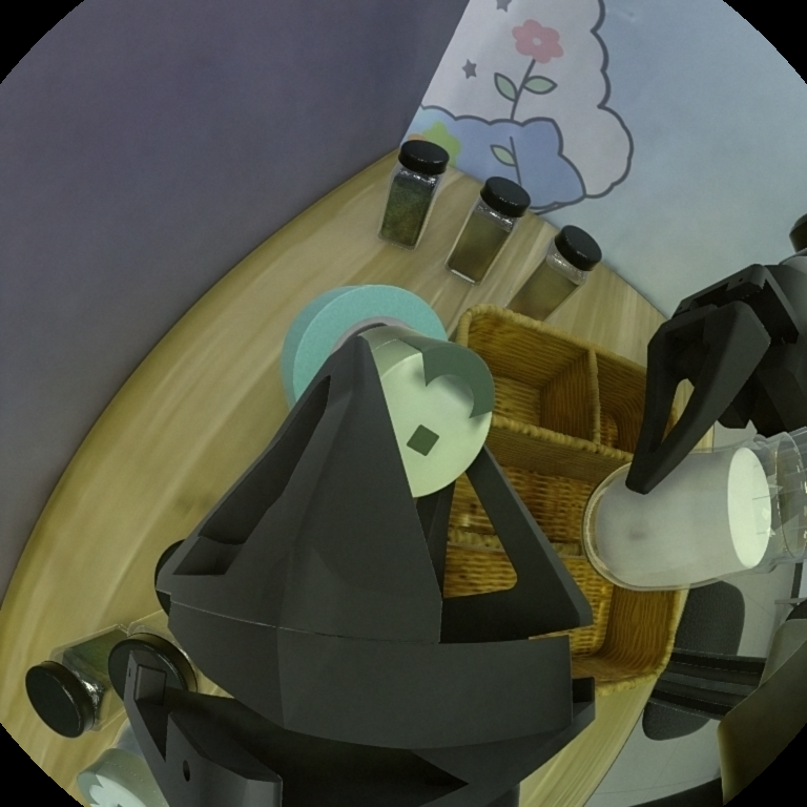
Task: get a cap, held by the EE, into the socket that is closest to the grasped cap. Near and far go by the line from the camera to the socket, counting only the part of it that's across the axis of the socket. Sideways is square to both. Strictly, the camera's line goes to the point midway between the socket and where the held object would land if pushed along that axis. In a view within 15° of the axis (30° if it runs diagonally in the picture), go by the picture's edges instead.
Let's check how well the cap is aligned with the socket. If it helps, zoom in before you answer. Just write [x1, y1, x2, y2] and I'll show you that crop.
[120, 210, 510, 600]
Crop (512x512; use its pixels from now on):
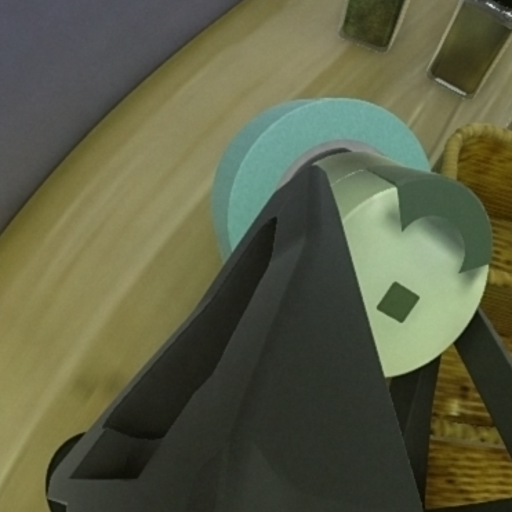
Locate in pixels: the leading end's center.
[351, 245]
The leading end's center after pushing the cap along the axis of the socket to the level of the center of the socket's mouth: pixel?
[282, 204]
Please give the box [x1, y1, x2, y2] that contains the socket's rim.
[278, 147, 398, 278]
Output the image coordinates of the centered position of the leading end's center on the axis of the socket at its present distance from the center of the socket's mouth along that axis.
[425, 255]
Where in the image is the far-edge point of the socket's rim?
[389, 240]
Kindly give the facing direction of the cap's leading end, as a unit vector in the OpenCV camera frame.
[-0.45, -0.33, 0.83]
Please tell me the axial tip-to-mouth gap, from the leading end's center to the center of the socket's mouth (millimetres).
55.6 mm
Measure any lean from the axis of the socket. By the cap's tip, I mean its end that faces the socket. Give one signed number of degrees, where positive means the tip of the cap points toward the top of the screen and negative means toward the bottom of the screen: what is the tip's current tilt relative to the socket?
3
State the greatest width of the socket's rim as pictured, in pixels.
133 px
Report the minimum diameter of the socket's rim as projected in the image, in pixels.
116 px
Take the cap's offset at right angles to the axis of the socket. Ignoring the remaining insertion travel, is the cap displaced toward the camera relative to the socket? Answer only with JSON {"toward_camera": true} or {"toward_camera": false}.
{"toward_camera": true}
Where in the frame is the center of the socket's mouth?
[341, 214]
